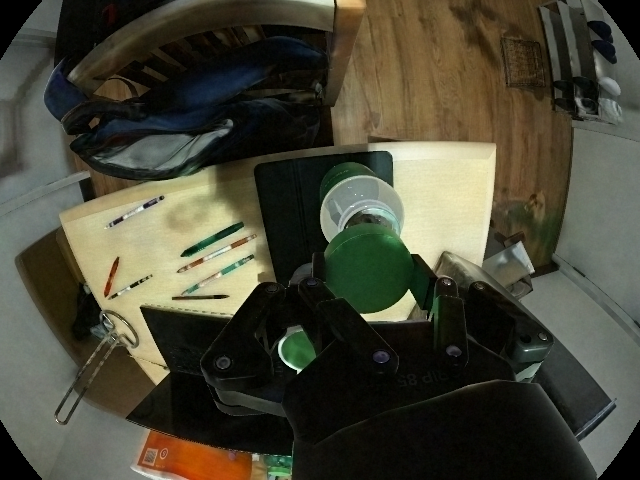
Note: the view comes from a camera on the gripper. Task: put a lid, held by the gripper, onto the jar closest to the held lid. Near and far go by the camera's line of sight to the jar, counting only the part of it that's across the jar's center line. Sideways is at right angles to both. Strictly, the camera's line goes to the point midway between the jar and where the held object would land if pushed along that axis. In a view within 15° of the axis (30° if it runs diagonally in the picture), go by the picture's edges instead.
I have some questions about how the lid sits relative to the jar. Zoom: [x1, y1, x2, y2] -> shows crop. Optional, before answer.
[270, 190, 420, 340]
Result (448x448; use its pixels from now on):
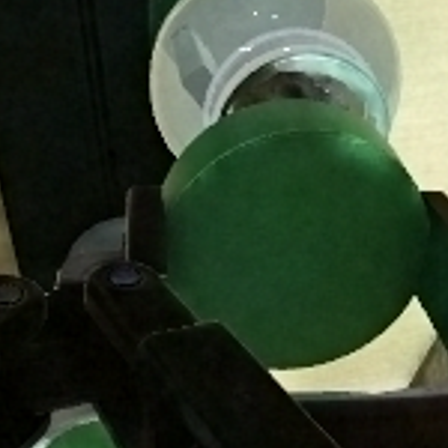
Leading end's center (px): [285, 222]
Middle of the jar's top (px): [304, 139]
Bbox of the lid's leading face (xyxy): [155, 98, 409, 328]
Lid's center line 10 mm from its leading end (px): [292, 243]
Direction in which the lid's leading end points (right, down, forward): [0.01, -0.37, 0.93]
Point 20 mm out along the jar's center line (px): [320, 173]
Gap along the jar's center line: 33 mm
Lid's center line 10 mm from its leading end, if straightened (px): [293, 245]
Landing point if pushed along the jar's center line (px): [264, 160]
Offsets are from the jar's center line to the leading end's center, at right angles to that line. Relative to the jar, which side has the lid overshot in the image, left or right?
Left
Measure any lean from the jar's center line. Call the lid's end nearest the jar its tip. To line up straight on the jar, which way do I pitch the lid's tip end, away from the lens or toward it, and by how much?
Toward the lens, 4°
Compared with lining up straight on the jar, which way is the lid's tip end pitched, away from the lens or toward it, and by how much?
Away from the lens, 4°
